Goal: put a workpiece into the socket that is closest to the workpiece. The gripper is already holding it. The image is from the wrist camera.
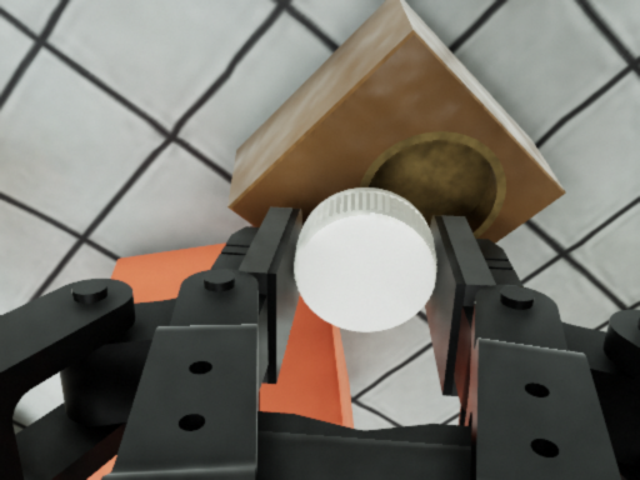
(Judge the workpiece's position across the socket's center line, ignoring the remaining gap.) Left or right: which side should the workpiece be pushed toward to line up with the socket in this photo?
right
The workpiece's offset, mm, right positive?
-17.0 mm
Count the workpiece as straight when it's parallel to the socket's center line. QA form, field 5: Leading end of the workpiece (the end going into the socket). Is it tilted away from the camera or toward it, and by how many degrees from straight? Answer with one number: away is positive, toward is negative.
11°
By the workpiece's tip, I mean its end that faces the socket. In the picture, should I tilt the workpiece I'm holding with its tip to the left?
Yes
